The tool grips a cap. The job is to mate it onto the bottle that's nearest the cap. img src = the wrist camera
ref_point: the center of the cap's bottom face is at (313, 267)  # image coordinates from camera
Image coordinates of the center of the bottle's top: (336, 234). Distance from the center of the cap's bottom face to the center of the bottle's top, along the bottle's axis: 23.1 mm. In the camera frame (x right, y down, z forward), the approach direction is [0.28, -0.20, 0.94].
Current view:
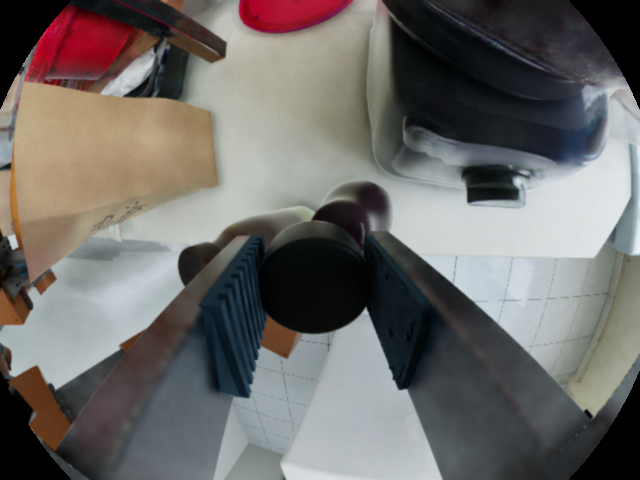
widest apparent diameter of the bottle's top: 53 px
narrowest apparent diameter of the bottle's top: 50 px
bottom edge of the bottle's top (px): (336, 260)
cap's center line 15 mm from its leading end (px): (315, 294)
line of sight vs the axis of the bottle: 16 deg
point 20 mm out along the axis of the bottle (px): (323, 245)
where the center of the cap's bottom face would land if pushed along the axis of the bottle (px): (330, 249)
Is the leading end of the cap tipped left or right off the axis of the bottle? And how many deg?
left, 19 deg
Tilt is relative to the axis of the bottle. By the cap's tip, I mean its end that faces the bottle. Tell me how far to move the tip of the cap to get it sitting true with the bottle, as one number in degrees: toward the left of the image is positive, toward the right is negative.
-19°
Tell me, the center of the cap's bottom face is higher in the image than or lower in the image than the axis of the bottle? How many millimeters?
lower, 6 mm
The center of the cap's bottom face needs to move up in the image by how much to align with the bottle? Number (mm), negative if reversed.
6
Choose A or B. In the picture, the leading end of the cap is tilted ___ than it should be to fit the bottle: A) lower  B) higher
B
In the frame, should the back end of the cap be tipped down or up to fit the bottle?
up
